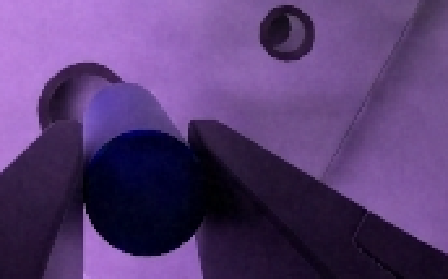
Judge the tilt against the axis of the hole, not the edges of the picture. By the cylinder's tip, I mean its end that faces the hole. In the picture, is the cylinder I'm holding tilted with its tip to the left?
No
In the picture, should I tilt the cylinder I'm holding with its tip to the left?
Yes
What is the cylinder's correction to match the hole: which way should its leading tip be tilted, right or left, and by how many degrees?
Left, 4.2 degrees
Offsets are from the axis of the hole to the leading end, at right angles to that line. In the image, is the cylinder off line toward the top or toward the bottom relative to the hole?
Toward the top
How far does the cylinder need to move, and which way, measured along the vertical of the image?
3.6 mm toward the bottom
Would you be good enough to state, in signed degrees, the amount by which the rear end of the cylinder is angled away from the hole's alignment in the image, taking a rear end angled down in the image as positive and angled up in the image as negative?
-4.9°
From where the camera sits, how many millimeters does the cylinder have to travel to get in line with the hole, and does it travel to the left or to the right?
5.6 mm, to the left
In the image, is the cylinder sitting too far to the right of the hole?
Yes
